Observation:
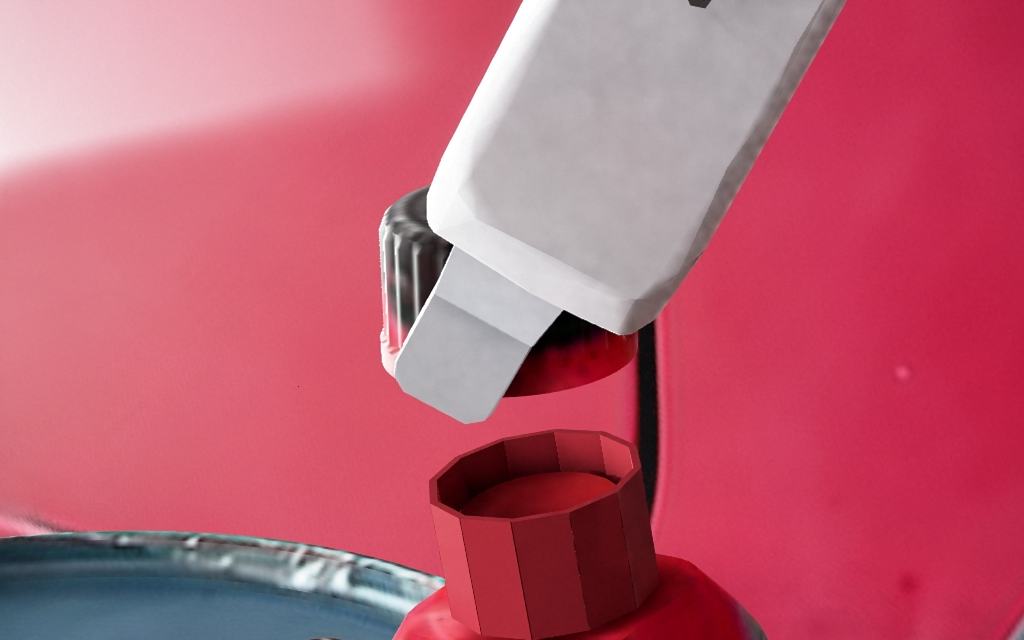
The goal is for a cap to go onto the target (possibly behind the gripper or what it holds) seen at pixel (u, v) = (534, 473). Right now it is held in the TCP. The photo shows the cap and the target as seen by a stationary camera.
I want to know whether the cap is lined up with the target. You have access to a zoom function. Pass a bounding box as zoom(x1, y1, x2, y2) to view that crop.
zoom(270, 140, 760, 630)
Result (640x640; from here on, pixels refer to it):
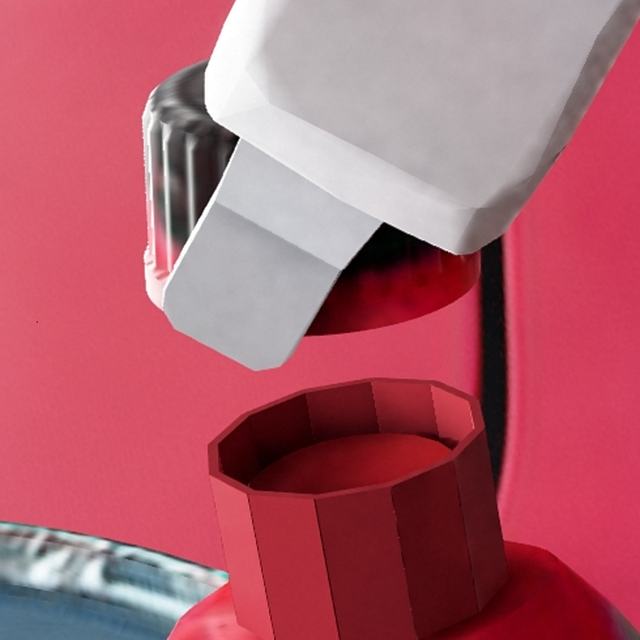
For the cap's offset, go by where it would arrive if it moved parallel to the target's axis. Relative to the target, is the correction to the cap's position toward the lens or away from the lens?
Toward the lens
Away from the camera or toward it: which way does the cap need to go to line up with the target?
toward
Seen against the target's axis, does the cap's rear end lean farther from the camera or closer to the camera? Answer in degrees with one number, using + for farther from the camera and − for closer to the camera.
0
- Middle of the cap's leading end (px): [313, 274]
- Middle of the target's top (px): [344, 436]
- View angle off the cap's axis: 70 degrees
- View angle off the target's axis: 67 degrees
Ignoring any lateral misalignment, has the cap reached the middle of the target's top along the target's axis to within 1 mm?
No
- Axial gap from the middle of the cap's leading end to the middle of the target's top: 23 mm
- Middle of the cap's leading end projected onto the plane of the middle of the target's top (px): [341, 431]
